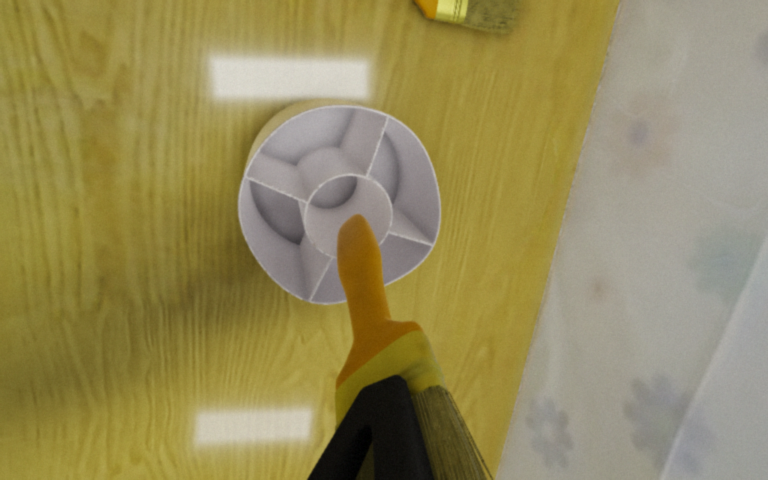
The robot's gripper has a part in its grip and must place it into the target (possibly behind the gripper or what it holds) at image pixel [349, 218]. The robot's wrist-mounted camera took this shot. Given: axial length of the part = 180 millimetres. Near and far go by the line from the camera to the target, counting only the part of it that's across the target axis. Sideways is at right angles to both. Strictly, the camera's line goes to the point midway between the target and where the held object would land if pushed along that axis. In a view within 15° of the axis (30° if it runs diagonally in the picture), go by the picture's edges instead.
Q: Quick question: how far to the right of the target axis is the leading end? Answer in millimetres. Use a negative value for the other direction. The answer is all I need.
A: -0.1

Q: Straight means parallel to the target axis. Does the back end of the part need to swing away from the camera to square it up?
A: No

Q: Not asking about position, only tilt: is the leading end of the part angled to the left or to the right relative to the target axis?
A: Right

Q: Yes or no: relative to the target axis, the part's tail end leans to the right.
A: No
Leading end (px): (351, 221)
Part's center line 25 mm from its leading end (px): (355, 241)
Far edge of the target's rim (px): (368, 252)
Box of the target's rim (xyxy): [306, 176, 390, 257]
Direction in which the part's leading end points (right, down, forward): [-0.15, -0.44, 0.89]
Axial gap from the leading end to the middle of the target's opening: 7.7 mm
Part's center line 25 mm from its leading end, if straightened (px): (359, 236)
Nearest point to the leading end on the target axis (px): (351, 222)
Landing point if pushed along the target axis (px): (348, 217)
